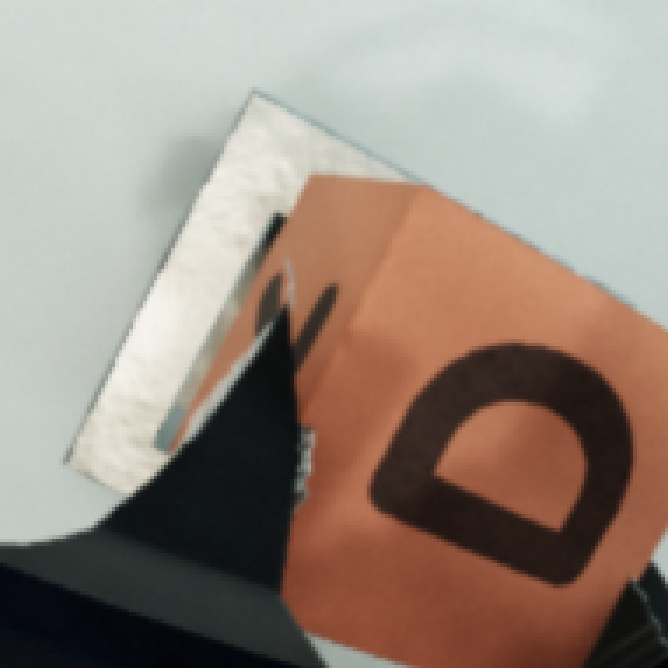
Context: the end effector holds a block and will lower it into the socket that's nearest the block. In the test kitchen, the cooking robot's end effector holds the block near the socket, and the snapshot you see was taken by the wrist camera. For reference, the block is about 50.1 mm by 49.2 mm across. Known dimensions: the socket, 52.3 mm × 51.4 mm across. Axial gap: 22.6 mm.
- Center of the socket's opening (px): (332, 397)
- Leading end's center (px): (373, 379)
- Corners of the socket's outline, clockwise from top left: (274, 209), (520, 344), (386, 565), (150, 446)
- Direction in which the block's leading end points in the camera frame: [-0.28, -0.17, 0.94]
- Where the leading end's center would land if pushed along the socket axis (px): (368, 349)
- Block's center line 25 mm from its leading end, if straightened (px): (380, 423)
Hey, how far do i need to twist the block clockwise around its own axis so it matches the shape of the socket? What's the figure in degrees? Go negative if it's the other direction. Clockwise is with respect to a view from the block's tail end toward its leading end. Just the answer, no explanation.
0
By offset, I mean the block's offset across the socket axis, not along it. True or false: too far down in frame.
False
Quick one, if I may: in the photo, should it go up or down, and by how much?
Down, 9.0 mm
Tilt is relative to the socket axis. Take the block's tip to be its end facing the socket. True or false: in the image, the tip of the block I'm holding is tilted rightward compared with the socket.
False
